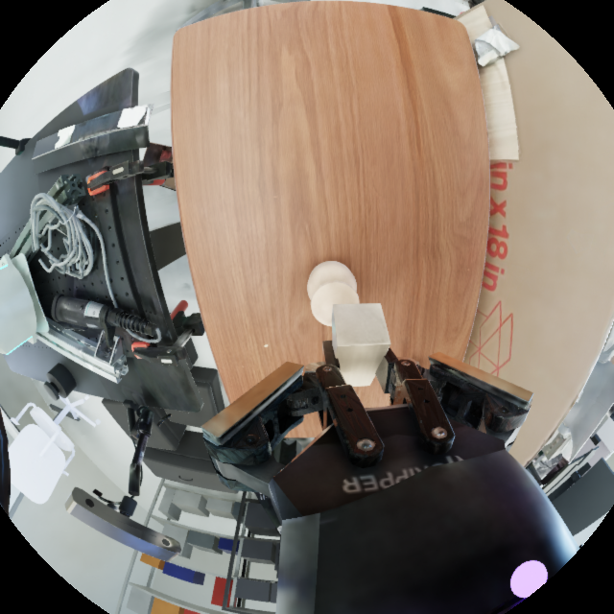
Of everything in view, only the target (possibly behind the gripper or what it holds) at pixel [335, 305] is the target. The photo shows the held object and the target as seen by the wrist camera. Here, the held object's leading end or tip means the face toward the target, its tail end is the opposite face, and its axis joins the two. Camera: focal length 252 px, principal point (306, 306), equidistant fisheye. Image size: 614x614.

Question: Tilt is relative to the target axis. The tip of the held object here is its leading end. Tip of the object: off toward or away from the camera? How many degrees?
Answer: Toward, 26°
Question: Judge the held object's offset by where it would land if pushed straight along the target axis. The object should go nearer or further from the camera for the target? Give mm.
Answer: Nearer, 3.0 mm.
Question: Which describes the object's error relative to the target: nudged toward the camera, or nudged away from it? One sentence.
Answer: It's nudged away from the camera.
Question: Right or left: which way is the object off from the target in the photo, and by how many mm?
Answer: Right, 7.6 mm
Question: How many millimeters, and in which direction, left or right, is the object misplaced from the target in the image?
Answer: 7.6 mm, right
